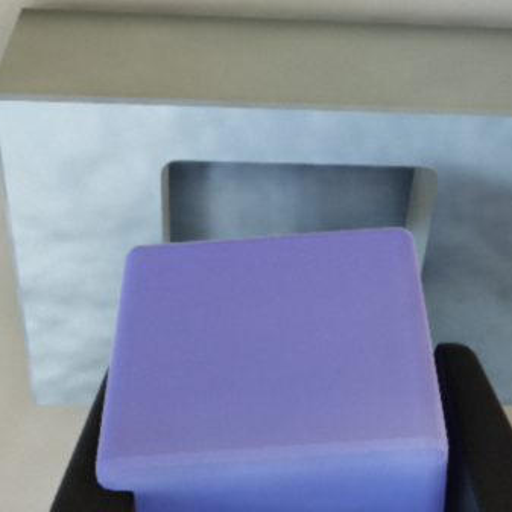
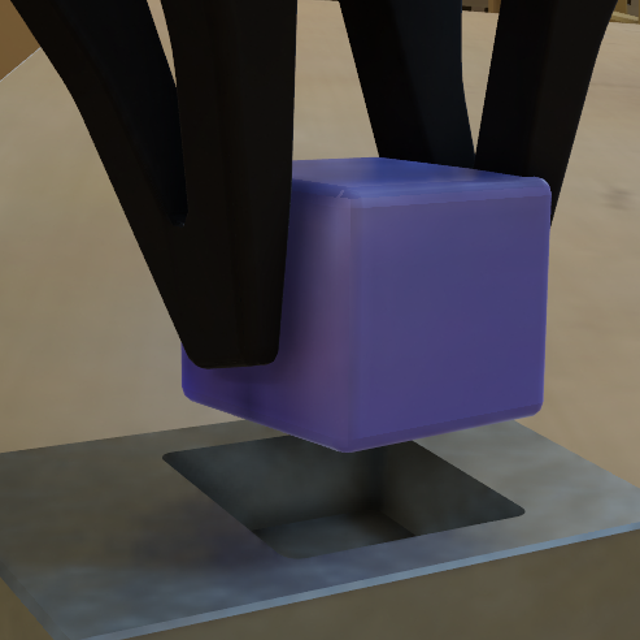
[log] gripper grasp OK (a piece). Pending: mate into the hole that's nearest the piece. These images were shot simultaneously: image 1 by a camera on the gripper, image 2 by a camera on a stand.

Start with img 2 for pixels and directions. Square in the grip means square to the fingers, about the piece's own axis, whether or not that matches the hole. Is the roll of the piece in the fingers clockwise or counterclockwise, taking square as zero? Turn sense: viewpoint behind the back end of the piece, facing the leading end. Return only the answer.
counterclockwise
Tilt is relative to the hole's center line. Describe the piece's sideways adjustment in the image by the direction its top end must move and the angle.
Right, 3°
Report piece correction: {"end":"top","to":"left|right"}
{"end":"top","to":"right"}
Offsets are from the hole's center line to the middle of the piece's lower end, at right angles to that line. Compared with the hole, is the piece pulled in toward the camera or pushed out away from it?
Pushed out
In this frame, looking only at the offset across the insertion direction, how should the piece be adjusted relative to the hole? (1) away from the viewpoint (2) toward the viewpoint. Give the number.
2
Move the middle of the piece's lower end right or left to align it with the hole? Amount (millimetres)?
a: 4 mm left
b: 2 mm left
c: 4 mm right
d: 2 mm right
b
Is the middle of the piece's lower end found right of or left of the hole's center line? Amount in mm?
right, 2 mm
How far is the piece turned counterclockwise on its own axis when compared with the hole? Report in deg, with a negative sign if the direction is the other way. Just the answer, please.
+8
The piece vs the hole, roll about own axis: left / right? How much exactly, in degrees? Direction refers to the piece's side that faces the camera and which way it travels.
right, 8 deg
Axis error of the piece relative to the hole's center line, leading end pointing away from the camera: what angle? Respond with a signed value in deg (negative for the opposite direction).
-5
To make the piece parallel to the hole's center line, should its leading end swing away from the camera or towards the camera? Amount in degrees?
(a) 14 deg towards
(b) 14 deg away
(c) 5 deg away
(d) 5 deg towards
c
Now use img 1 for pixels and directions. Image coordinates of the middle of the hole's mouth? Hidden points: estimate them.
(293, 274)
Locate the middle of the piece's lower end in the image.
(279, 325)
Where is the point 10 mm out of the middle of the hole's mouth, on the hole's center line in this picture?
(297, 337)
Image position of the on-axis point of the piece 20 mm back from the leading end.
(283, 494)
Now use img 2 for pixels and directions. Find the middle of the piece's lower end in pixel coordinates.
(361, 409)
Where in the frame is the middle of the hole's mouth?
(340, 483)
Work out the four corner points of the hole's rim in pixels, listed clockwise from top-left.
(156, 454), (381, 421), (532, 513), (288, 561)
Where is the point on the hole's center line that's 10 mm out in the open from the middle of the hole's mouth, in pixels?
(345, 398)
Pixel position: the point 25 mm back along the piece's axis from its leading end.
(364, 181)
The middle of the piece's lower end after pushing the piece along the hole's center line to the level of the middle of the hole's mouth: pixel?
(356, 482)
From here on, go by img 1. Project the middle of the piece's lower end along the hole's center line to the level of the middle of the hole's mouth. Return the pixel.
(277, 271)
